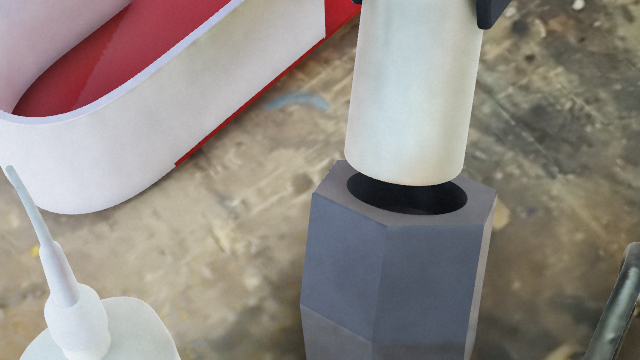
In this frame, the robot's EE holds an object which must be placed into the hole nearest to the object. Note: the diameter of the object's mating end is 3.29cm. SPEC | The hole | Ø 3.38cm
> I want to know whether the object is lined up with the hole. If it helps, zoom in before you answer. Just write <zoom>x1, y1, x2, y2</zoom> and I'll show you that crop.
<zoom>240, 0, 550, 310</zoom>
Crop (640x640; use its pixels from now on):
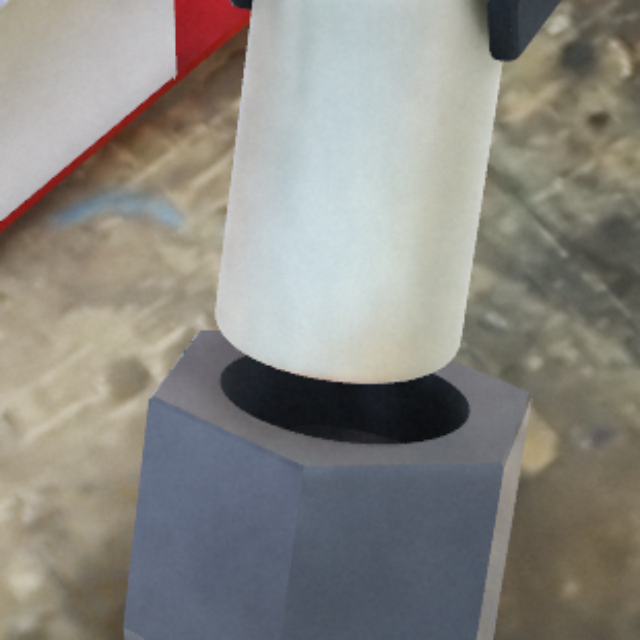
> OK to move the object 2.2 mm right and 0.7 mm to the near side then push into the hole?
Yes. It's already straight, so go ahead.
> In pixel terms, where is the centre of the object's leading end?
(335, 340)
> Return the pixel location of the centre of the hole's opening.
(344, 393)
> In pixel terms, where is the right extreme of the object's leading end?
(456, 356)
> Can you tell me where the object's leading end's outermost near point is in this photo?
(329, 385)
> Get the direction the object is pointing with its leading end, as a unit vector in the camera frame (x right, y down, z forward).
[-0.10, 0.92, 0.38]
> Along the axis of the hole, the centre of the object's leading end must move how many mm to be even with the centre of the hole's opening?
7.2 mm
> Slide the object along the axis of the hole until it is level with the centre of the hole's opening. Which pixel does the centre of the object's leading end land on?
(329, 389)
